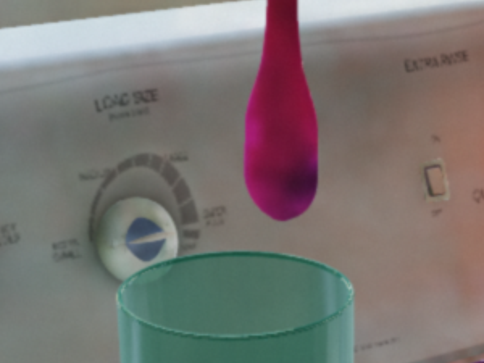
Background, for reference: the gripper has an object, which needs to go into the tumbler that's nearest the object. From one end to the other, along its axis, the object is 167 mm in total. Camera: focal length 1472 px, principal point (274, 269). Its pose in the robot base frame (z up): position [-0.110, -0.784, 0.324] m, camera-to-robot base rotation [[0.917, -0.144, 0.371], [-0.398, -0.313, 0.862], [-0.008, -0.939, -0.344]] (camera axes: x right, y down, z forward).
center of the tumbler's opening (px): (235, 291)
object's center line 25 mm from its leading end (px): (280, 150)
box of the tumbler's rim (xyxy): [122, 254, 348, 334]
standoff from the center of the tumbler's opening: 11.4 mm
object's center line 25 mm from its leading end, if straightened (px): (279, 150)
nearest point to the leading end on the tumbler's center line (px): (234, 258)
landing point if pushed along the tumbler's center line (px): (280, 250)

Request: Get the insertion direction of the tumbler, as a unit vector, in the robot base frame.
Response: [0.00, 0.00, -1.00]

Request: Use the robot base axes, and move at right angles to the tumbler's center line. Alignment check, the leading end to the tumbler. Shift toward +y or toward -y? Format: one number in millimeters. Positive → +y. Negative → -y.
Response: -31.2

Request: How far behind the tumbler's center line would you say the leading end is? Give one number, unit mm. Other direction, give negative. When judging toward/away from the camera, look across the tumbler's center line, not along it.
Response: +40.2

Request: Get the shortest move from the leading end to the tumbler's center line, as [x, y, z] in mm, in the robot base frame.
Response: [-29.8, -31.2, 0.0]
